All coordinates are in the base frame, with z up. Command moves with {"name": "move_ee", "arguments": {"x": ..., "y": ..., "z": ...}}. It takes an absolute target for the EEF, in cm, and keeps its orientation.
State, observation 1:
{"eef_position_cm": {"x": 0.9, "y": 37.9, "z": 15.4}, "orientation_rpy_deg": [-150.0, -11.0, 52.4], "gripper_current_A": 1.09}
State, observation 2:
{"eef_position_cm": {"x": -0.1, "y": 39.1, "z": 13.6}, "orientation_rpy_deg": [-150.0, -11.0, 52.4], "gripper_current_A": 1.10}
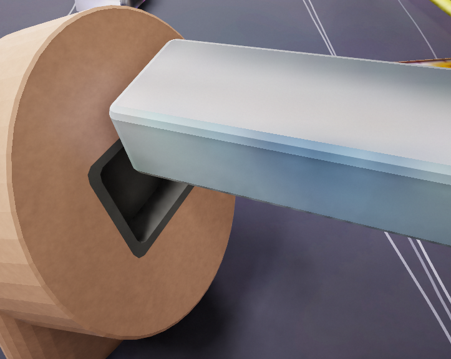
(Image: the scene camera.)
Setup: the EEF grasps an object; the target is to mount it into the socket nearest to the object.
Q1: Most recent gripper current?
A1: 1.10 A
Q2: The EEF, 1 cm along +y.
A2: {"name": "move_ee", "arguments": {"x": -0.1, "y": 40.1, "z": 13.6}}
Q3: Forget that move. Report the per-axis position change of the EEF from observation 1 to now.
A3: {"x": -1.0, "y": 1.2, "z": -1.8}
